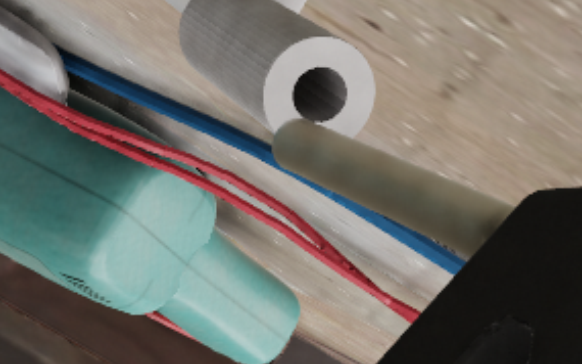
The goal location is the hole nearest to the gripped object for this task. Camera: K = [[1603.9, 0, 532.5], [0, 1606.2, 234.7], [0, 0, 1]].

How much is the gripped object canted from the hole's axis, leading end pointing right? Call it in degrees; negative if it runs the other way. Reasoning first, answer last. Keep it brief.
Leading end at (296, 144)
30 mm back along its center line: (440, 209)
If it were straight, that would be at (389, 219)
The difference has a component of 53.4 px right
At about 9.63 px/mm, that's 53.4 / 9.63 = 5.5 mm
Its rear end leans asin(5.5 / 30) = 11° that way, so its leading end points left
Answer: -11
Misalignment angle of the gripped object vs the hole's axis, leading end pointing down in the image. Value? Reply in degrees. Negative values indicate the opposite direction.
0
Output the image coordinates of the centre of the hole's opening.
(319, 94)
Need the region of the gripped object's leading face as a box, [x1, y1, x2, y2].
[271, 117, 320, 170]
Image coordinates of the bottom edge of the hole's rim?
(321, 122)
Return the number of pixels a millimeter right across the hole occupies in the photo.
7.6
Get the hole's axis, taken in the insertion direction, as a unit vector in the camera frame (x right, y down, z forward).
[-0.43, -0.29, 0.86]
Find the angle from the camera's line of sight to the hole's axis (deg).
22
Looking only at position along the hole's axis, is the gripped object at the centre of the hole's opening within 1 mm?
no
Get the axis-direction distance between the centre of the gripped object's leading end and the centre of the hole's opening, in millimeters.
22.0
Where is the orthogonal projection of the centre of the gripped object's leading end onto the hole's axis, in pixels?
(379, 135)
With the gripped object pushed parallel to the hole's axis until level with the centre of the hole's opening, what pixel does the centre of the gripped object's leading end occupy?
(243, 101)
